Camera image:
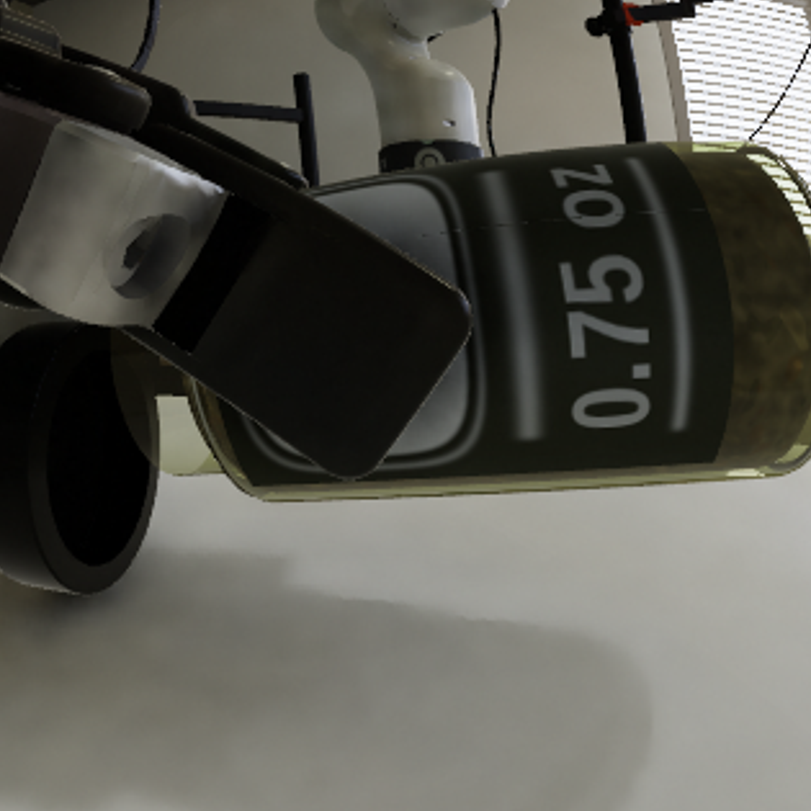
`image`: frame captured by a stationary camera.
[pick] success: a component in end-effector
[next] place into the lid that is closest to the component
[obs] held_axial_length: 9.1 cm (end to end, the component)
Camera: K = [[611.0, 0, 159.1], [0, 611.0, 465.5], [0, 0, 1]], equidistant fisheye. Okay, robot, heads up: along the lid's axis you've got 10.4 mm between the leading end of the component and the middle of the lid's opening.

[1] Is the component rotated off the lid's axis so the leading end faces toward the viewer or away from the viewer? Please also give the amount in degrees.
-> 7.7° away
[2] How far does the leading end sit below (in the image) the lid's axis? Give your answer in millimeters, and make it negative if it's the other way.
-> -14.8
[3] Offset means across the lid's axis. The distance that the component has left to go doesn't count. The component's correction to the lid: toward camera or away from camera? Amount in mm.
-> Toward camera, 2.3 mm.
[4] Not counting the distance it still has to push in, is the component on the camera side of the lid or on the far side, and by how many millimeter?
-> On the far side, 2.3 mm.
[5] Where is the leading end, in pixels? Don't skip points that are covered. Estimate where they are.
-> (174, 365)
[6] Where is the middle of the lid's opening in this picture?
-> (107, 457)
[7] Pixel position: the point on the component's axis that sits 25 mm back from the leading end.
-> (329, 344)
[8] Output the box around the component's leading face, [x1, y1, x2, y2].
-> [110, 258, 221, 476]
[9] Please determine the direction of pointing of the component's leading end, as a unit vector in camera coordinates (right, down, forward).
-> [-0.86, 0.05, 0.52]
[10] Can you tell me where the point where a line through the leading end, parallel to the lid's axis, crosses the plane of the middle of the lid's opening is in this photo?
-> (115, 366)
